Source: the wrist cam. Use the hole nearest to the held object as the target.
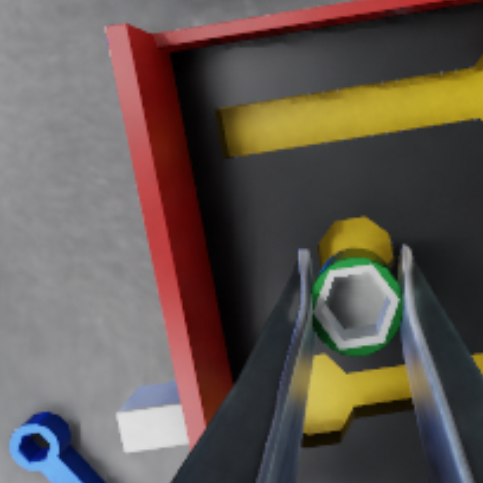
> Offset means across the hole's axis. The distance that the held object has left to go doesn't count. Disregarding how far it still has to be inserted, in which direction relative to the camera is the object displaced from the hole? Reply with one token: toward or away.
away

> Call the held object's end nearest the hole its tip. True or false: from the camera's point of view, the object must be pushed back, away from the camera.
False

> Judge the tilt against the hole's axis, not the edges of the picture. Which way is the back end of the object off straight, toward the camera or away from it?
Toward the camera, by 12.8°.

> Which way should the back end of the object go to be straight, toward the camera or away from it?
Away from the camera, by 12.8°.

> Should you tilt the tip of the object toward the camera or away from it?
toward
